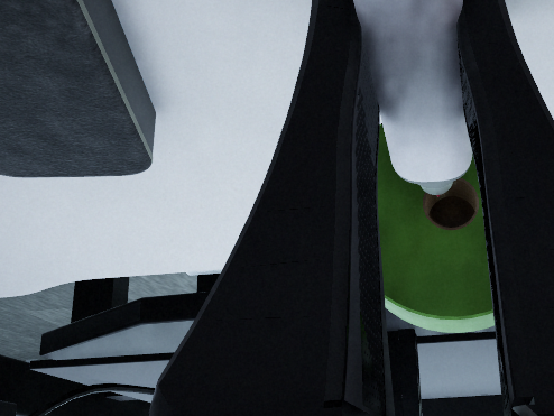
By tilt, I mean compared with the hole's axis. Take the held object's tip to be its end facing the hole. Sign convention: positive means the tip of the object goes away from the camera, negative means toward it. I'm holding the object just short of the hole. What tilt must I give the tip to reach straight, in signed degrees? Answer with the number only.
7
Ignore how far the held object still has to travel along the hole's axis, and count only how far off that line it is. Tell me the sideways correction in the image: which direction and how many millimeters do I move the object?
Right, 3 mm
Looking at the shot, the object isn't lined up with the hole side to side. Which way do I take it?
Right
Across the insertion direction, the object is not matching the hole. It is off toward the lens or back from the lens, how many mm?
Back from the lens, 1 mm.
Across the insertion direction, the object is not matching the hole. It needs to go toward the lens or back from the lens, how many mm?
Toward the lens, 1 mm.
